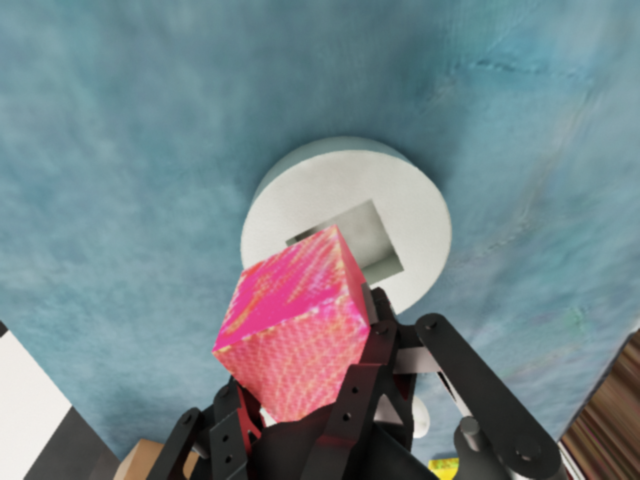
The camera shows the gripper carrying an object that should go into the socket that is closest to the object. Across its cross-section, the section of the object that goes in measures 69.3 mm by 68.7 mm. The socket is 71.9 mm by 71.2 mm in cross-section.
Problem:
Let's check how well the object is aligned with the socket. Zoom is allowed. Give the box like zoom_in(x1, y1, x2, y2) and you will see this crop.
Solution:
zoom_in(160, 130, 510, 480)
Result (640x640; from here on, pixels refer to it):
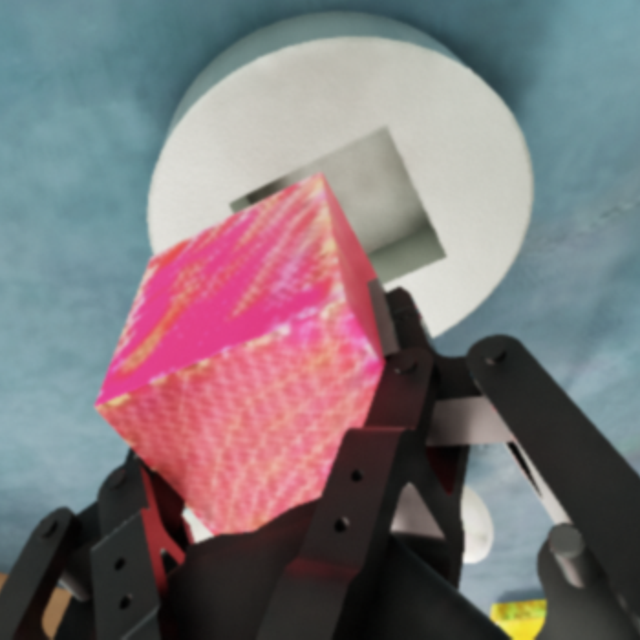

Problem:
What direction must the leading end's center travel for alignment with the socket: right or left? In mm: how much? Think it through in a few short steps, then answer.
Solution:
Leading end at [280, 288], socket at [342, 231]
Gap along the axis ≈ 34.2 mm
Pushed straight in, it lands at [276, 235]
Its miss has a component of 65.5 px left
Scale that way ≈ 2.37 px/mm
Offset = 65.5 / 2.37 = 27.6 mm
Answer: right, 27.6 mm
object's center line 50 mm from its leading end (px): [282, 389]
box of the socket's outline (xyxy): [225, 123, 449, 318]
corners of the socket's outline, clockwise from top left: [225, 203], [387, 123], [449, 256], [305, 318]
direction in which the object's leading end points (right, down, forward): [-0.03, -0.43, 0.90]
